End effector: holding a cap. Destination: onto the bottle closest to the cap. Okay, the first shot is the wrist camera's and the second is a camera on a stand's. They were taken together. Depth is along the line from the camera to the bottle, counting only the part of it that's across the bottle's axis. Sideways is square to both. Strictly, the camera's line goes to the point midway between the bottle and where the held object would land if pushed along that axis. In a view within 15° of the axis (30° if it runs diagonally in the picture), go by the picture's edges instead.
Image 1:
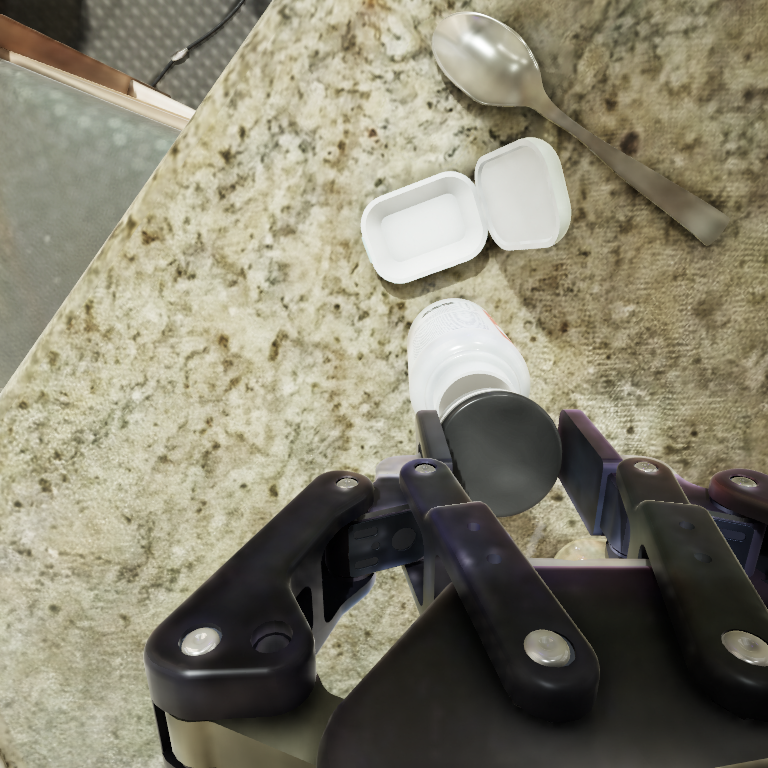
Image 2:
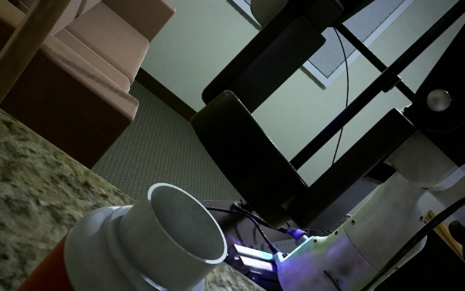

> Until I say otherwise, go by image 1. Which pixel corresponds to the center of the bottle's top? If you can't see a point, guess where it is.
(477, 410)
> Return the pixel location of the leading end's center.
(490, 446)
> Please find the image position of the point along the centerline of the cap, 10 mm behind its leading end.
(496, 453)
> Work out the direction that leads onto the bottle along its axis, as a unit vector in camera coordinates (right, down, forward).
[0.03, -0.32, 0.95]
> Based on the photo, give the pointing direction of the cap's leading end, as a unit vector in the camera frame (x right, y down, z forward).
[0.02, -0.08, 1.00]
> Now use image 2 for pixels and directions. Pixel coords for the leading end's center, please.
(233, 173)
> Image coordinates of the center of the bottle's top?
(188, 221)
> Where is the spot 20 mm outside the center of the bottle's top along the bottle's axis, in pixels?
(232, 177)
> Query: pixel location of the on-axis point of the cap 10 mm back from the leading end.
(260, 152)
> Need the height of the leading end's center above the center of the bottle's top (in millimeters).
22.5 mm
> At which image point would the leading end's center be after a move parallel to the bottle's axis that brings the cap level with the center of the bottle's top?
(183, 224)
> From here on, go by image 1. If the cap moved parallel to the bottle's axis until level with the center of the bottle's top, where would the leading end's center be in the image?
(480, 420)
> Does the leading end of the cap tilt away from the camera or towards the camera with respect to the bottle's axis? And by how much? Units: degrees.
away, 13°
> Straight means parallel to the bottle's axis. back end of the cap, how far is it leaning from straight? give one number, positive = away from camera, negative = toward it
-13°
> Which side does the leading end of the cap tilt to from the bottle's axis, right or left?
left
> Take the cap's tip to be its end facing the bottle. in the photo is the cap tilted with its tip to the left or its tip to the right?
left
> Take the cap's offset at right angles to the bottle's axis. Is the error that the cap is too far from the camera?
Yes
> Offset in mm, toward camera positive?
-4.2 mm
